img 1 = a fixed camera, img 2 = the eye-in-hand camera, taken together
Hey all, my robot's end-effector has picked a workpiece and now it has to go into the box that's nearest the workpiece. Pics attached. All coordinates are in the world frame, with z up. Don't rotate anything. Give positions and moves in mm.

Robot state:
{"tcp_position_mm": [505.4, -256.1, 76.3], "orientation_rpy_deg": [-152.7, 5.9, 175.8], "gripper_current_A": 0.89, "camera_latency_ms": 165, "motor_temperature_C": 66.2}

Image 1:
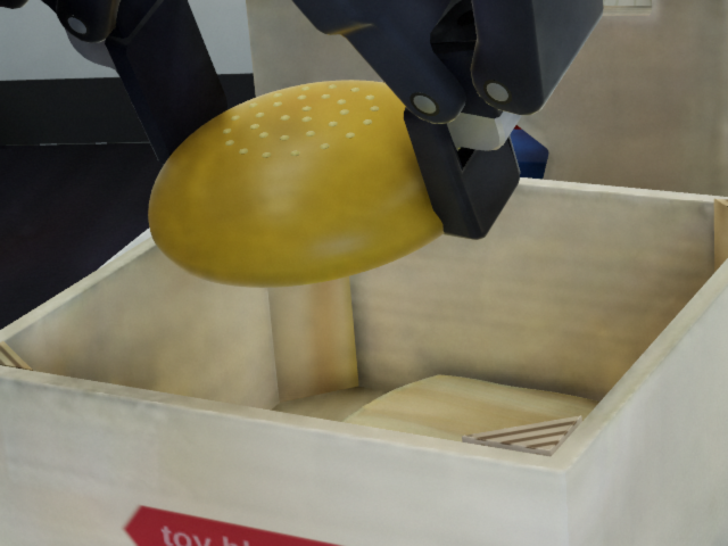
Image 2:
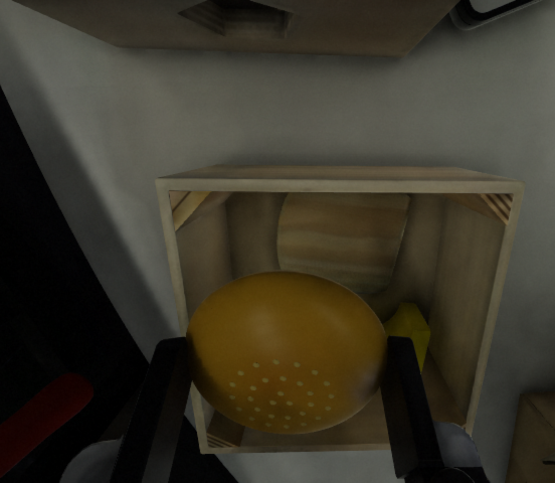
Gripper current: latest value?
0.89 A

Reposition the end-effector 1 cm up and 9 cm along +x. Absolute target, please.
[595.4, -256.1, 86.3]

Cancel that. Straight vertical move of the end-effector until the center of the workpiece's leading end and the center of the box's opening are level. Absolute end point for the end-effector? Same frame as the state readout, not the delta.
[505.4, -256.1, 63.9]
